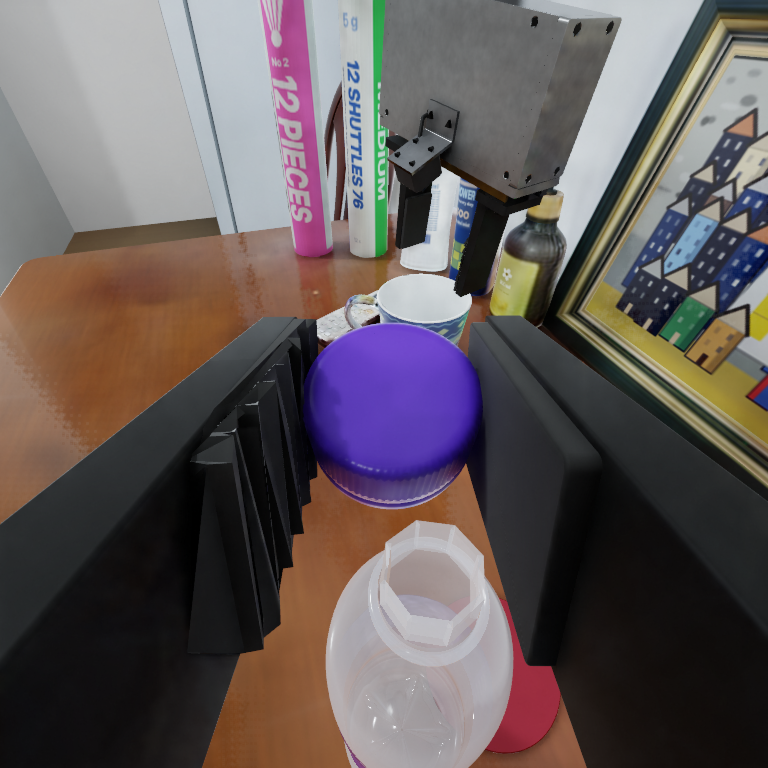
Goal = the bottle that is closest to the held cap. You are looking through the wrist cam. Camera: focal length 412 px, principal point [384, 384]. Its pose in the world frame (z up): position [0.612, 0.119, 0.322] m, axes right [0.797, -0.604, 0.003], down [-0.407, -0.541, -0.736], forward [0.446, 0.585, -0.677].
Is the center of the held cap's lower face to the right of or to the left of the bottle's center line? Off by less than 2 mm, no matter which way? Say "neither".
left
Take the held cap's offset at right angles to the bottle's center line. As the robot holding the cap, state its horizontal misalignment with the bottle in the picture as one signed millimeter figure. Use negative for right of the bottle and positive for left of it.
+11.5 mm
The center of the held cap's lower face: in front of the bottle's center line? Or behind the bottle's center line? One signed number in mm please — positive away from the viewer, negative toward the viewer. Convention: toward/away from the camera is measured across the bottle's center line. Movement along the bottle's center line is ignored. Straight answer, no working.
10.3
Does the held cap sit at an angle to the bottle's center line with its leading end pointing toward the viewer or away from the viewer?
away
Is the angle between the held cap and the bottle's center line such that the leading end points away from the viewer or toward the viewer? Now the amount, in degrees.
14° away
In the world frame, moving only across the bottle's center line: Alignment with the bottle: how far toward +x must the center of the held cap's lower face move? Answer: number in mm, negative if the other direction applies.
0.8
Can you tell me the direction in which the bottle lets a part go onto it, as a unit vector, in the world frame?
[0.00, 0.00, -1.00]
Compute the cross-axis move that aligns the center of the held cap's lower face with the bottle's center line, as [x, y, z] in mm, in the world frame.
[0.8, -15.4, 0.0]
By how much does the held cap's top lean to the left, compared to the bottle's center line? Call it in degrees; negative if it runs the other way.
-2
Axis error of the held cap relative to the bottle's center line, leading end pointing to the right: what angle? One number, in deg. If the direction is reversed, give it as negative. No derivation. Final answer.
-2
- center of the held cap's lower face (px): [391, 433]
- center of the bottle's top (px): [433, 568]
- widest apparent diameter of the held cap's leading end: 154 px
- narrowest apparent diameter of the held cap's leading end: 139 px
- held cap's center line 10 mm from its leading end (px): [392, 407]
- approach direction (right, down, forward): [0.00, 0.74, 0.68]
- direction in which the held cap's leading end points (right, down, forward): [0.00, 0.55, 0.84]
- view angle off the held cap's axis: 26°
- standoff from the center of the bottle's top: 33.4 mm
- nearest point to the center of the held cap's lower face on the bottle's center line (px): [449, 485]
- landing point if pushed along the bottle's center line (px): [389, 521]
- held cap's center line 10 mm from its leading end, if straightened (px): [392, 396]
